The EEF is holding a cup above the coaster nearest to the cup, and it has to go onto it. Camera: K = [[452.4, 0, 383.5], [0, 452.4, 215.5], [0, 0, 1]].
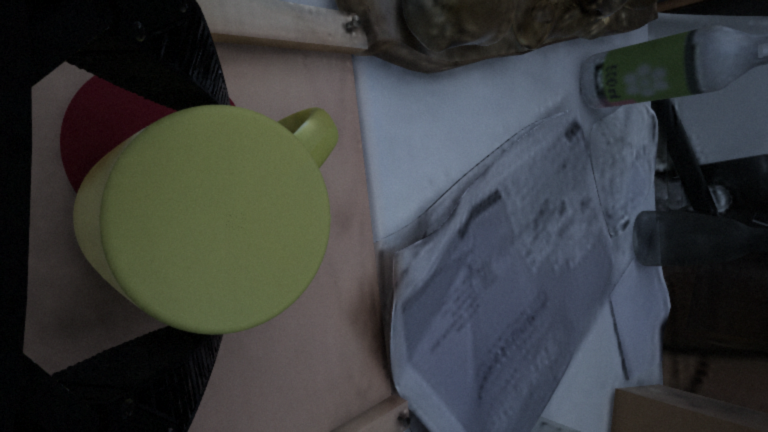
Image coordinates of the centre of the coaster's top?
[168, 151]

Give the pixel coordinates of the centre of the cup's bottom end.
[166, 216]

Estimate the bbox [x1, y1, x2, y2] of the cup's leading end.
[73, 139, 241, 293]

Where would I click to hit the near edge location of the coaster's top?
[60, 157]

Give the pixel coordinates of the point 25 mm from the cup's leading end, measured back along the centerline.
[179, 217]

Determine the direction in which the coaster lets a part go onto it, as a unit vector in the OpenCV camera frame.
[-0.67, -0.02, 0.74]

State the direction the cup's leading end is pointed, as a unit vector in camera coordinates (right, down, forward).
[-0.62, -0.02, 0.78]

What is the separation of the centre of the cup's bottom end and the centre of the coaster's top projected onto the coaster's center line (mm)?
4

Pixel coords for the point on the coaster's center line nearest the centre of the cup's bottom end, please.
[171, 150]

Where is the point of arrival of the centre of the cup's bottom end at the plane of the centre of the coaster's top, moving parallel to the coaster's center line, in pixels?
[164, 216]

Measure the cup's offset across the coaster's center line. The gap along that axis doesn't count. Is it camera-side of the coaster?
Yes.

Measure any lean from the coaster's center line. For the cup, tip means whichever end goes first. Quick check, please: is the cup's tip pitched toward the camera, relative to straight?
No

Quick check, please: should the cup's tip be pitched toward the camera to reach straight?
Yes

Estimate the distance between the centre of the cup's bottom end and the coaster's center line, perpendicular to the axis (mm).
34
